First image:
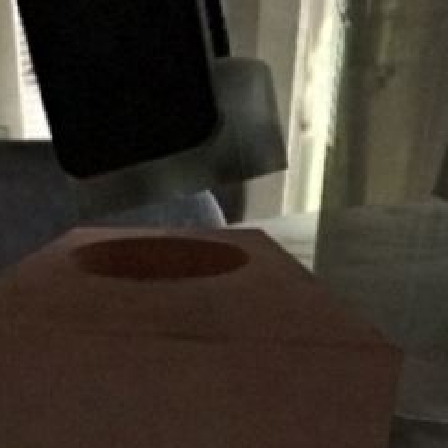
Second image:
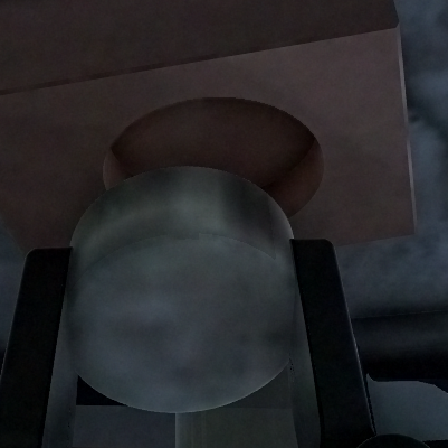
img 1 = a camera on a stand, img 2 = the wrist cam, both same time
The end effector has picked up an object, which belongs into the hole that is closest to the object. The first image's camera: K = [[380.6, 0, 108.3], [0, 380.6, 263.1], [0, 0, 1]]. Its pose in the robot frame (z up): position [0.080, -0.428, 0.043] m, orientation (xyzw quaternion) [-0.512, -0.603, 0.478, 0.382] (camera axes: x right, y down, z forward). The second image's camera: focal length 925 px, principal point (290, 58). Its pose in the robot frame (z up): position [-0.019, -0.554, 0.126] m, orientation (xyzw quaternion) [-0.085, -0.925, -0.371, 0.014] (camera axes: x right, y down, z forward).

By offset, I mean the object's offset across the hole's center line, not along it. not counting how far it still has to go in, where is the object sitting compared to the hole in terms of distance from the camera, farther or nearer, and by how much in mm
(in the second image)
farther, 5.9 mm

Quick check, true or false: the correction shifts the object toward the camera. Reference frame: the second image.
True

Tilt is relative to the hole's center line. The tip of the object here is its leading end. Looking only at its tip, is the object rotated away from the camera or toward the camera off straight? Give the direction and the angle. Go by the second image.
Away from the camera, 14°

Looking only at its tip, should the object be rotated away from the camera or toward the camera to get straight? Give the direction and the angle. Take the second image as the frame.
Toward the camera, 14°
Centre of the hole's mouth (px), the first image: (154, 253)
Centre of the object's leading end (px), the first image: (178, 195)
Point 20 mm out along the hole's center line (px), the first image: (155, 153)
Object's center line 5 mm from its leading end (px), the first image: (172, 168)
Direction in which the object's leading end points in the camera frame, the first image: [0.24, 0.96, 0.14]
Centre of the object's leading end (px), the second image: (183, 257)
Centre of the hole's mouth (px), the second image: (214, 174)
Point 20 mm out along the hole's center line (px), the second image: (218, 274)
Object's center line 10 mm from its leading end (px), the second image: (184, 300)
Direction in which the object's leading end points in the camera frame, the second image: [-0.12, -0.49, 0.87]
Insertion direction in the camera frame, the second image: [-0.09, -0.68, 0.72]
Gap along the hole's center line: 0.0123 m
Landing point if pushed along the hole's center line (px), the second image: (183, 197)
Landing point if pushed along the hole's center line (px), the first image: (177, 261)
